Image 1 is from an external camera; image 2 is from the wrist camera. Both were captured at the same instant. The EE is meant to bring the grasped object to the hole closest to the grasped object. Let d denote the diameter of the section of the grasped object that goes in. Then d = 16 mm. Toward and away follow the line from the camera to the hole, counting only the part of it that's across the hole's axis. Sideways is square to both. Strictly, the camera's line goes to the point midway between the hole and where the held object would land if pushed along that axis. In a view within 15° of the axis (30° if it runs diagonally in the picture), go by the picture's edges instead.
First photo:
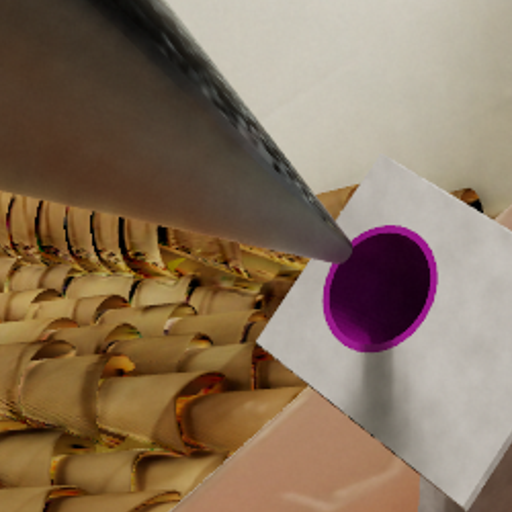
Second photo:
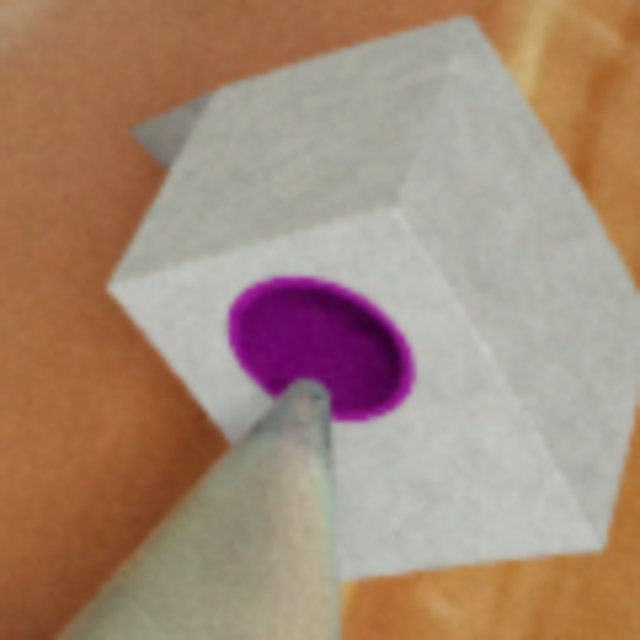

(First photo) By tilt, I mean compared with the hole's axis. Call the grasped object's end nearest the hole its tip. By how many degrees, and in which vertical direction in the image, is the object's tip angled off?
2° down
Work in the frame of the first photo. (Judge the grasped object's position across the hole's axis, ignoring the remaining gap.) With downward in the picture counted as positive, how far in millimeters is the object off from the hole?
-2 mm
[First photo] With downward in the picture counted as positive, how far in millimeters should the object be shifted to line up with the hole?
+2 mm
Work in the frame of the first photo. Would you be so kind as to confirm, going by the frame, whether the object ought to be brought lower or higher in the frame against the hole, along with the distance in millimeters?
Lower, 2 mm
